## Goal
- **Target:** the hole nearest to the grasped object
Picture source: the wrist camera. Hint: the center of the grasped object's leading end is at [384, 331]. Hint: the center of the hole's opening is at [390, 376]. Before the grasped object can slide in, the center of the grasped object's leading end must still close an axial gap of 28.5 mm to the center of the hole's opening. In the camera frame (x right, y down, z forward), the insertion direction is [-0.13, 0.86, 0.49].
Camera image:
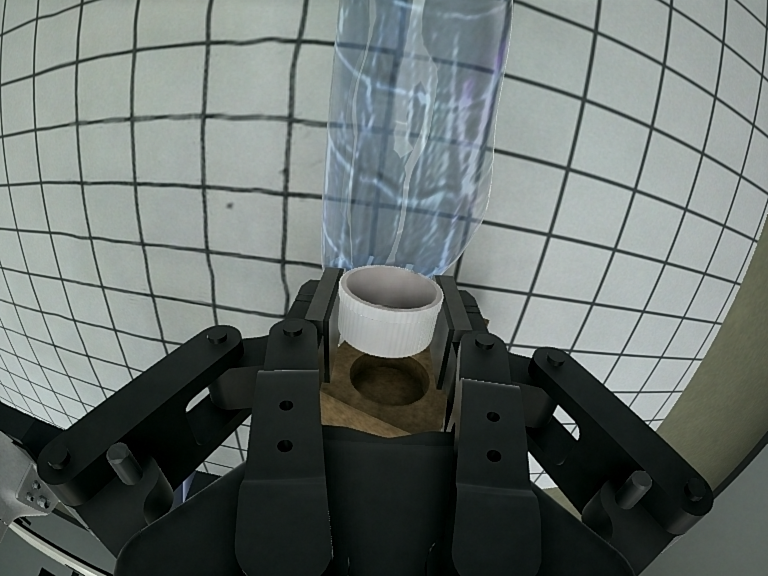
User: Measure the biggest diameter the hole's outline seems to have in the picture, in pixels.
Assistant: 81 px
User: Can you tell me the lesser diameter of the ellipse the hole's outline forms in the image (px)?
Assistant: 55 px
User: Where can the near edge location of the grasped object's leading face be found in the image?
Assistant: [378, 358]
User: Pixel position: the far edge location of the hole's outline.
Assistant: [394, 351]
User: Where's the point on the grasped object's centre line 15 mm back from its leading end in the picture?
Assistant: [391, 290]
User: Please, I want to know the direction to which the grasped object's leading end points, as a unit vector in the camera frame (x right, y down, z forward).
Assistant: [-0.13, 0.89, 0.43]
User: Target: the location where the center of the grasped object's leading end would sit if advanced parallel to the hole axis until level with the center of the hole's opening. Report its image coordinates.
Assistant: [374, 391]
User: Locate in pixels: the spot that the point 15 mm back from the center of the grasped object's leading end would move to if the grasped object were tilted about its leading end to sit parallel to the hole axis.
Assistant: [391, 291]
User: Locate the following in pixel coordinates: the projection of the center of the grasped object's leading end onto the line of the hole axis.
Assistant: [401, 317]
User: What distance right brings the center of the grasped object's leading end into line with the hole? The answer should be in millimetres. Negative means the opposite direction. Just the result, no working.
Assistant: +4.7
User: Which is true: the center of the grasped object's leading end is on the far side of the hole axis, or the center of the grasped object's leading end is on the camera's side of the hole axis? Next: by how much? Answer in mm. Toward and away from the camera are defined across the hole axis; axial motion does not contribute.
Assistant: Camera's side, 9.8 mm
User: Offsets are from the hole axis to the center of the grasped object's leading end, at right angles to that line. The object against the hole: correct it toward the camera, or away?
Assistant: away
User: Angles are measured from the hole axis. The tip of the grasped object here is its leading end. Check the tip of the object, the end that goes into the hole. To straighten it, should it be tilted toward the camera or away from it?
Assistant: Away from it
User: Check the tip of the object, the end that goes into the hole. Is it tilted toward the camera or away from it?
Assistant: Toward the camera
